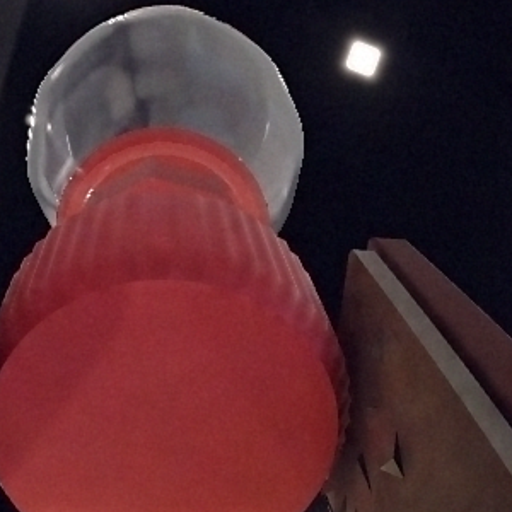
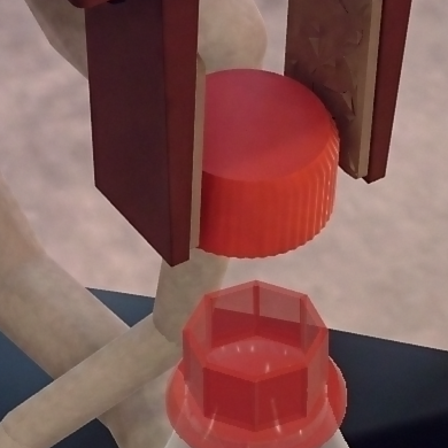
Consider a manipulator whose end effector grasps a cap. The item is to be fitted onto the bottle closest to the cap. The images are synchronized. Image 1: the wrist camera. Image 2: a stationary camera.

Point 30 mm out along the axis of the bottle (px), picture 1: (158, 379)

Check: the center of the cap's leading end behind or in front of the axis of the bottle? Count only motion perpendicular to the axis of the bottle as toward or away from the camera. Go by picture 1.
In front

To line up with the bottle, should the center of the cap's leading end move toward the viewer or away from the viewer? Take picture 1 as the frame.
Away
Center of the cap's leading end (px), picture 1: (161, 346)
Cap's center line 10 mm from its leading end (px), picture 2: (246, 150)
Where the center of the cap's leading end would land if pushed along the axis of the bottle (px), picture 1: (163, 249)
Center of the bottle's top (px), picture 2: (255, 330)
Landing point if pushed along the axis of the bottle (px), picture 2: (245, 319)
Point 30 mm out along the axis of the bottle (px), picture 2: (254, 201)

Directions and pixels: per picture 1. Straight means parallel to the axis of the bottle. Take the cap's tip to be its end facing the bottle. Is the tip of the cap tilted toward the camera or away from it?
toward

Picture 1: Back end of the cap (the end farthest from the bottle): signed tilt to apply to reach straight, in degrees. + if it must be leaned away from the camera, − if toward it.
-3°
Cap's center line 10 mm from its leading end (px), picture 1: (162, 402)
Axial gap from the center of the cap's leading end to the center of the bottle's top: 29 mm
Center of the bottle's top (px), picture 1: (162, 271)
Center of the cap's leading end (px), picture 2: (244, 194)
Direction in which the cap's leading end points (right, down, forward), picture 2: [-0.08, 0.68, 0.73]

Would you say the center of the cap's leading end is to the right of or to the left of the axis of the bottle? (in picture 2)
Left

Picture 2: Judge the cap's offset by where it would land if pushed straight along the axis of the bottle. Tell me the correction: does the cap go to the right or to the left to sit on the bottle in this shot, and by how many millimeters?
To the right, 2 millimeters
